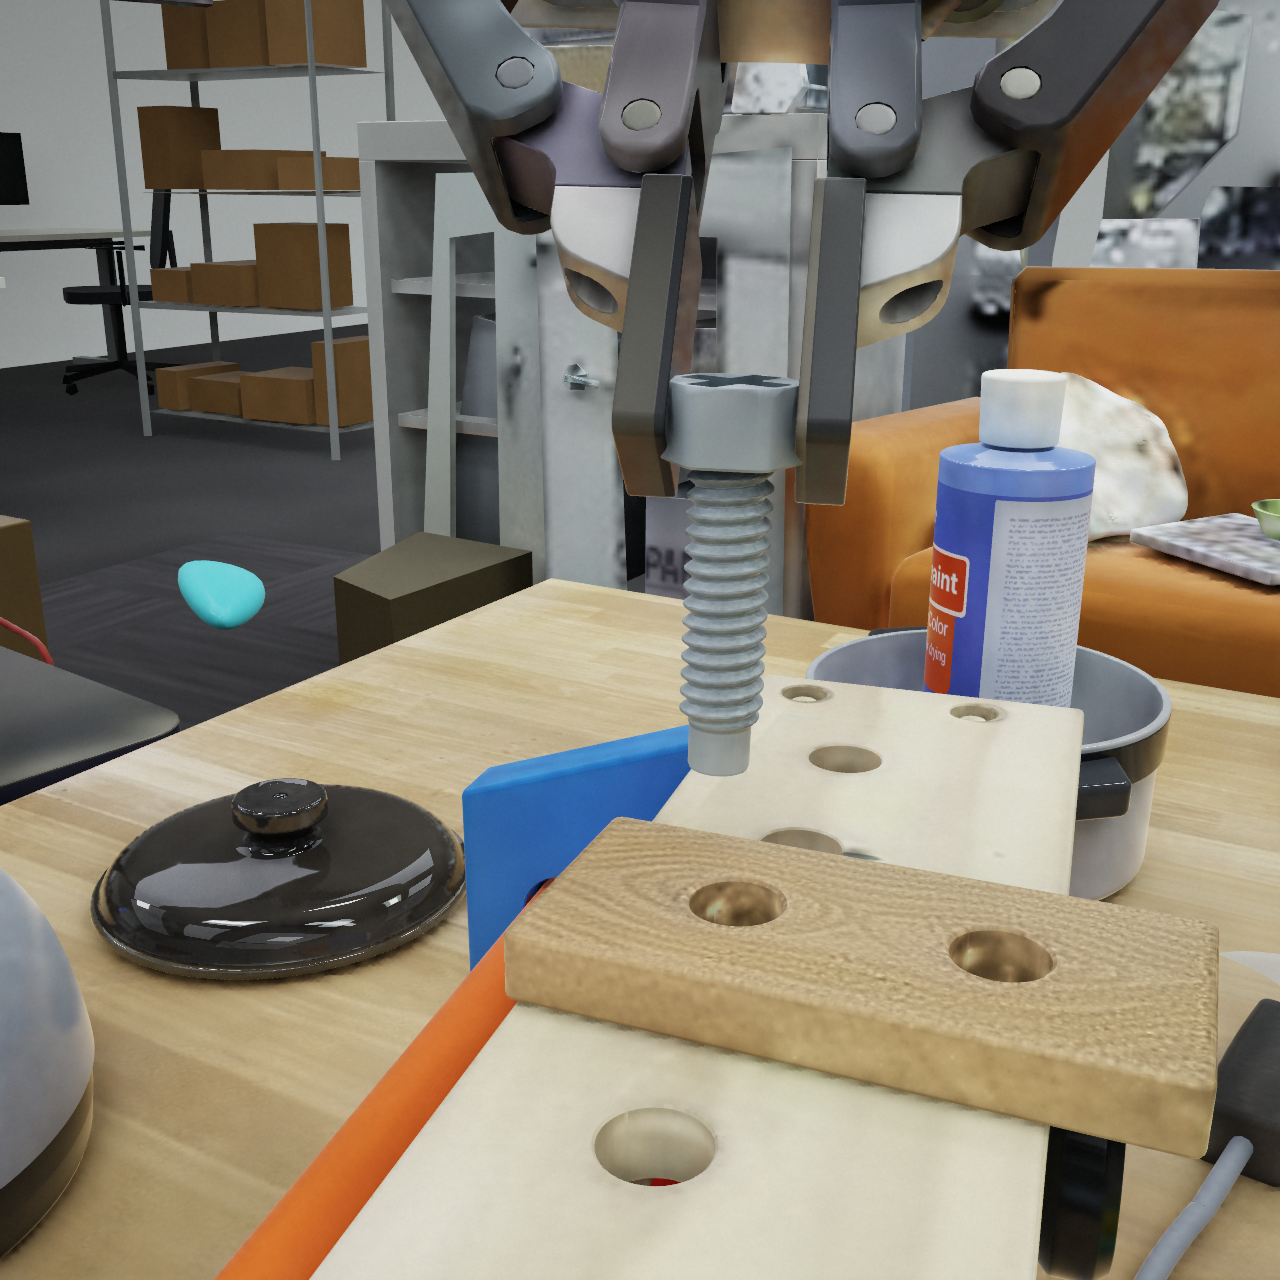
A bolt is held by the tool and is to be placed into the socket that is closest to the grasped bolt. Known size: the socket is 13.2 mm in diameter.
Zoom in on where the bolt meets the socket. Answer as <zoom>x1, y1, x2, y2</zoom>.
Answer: <zoom>470, 500, 990, 1020</zoom>
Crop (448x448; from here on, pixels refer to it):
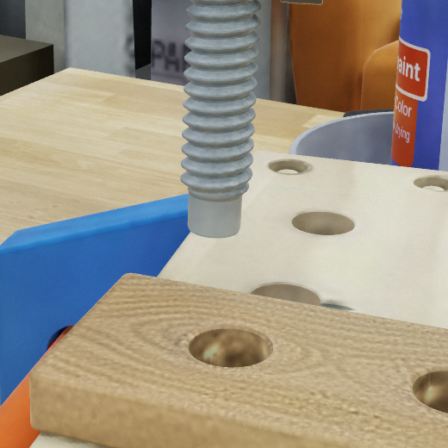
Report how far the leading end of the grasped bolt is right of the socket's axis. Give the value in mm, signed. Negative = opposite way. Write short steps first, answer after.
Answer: Bottom at [213, 229], socket at [229, 345]
Gap along the axis ≈ 19.5 mm
Pushed straight in, it lands at [211, 339]
Its miss has a component of 18.0 px left
Scale that way ≈ 6.16 px/mm
Offset = 18.0 / 6.16 = 2.9 mm
So: -2.9
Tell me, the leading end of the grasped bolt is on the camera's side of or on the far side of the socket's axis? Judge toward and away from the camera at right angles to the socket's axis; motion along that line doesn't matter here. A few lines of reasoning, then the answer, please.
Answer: Bottom at [213, 229], socket at [229, 345]
Gap along the axis ≈ 19.5 mm
Pushed straight in, it lands at [211, 339]
Its miss has a component of 5.3 px away from the camera
Scale that way ≈ 2.97 px/mm
Offset = 5.3 / 2.97 = 1.8 mm
So: far side
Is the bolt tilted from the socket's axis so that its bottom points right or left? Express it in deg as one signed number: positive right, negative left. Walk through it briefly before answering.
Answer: Bottom at [213, 229]
30 mm back along its center line: [221, 45]
If it were straight, that would be at [218, 46]
The difference has a component of 3.8 px right
At about 6.63 px/mm, that's 3.8 / 6.63 = 0.6 mm
Its top leans asin(0.6 / 30) = 1° that way, so its bottom points left
So: -1
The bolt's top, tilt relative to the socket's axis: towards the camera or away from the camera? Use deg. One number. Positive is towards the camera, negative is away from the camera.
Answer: -1
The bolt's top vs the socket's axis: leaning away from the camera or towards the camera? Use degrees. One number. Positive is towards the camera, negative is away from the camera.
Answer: -1
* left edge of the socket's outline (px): [188, 343]
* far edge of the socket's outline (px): [229, 326]
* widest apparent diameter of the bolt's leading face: 53 px
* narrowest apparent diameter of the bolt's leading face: 20 px
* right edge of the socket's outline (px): [270, 346]
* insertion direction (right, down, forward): [0.00, 0.95, 0.31]
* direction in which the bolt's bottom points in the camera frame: [-0.02, 0.96, 0.29]
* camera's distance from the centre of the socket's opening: 19.9 cm
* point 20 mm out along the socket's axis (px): [232, 231]
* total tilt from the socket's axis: 2°
